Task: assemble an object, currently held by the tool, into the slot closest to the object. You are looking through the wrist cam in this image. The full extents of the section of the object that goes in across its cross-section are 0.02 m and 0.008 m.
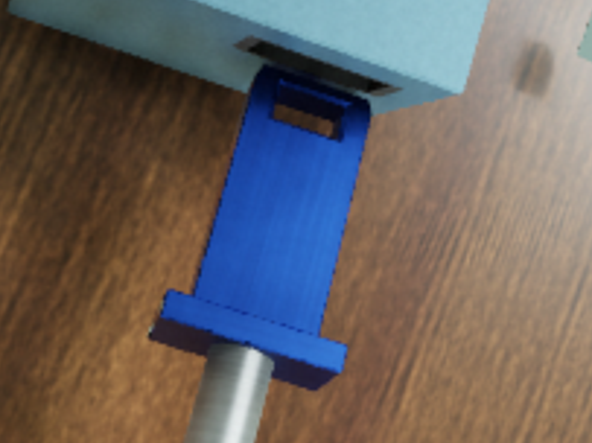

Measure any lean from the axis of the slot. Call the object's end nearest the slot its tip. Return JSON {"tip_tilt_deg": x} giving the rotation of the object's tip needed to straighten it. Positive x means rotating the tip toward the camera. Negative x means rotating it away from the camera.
{"tip_tilt_deg": 18}
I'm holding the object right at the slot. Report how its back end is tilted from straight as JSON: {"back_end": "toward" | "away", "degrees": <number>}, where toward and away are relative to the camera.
{"back_end": "toward", "degrees": 18}
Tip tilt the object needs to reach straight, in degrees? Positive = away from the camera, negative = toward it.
-18°
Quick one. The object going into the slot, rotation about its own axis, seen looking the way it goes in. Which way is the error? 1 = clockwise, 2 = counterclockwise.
2
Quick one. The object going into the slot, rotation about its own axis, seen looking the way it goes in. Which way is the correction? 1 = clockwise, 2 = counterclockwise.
1
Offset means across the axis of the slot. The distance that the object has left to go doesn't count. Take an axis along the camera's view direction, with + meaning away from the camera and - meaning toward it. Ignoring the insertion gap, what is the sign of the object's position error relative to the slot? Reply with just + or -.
+
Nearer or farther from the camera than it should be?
farther
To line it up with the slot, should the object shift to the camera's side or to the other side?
the camera's side
